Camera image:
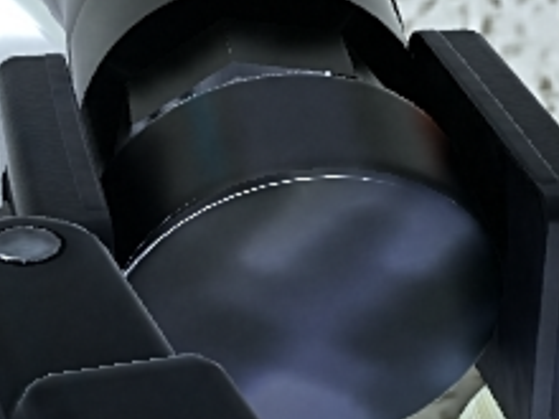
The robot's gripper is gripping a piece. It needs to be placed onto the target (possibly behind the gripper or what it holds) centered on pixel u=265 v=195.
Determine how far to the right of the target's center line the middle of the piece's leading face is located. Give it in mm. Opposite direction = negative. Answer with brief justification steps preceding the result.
Leading end at (271, 217), target at (265, 195)
Gap along the axis ≈ 3.9 mm
Pushed straight on, it lands at (266, 193)
Its miss has a component of 1.1 px to the right
Scale that way ≈ 11.59 px/mm
Offset = 1.1 / 11.59 = 0.1 mm
Answer: 0.1
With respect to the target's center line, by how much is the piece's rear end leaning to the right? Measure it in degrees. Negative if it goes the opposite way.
3
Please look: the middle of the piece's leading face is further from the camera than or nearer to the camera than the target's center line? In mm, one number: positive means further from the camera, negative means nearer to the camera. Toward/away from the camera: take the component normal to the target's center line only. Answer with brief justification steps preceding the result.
Leading end at (271, 217), target at (265, 195)
Gap along the axis ≈ 3.9 mm
Pushed straight on, it lands at (266, 193)
Its miss has a component of 1.8 px nearer to the camera
Scale that way ≈ 9.76 px/mm
Offset = 1.8 / 9.76 = 0.2 mm
Answer: -0.2
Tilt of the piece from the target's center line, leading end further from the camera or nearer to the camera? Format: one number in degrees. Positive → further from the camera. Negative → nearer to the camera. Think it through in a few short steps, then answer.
Leading end at (271, 217)
10 mm back along its center line: (296, 300)
If it were straight, that would be at (287, 284)
The difference has a component of 19.4 px further from the camera
At about 10.32 px/mm, that's 19.4 / 10.32 = 1.9 mm
Its rear end leans asin(1.9 / 10) = 11° that way, so its leading end points nearer to the camera
Answer: -11
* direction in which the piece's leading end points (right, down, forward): [-0.02, -0.57, 0.82]
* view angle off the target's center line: 32 degrees
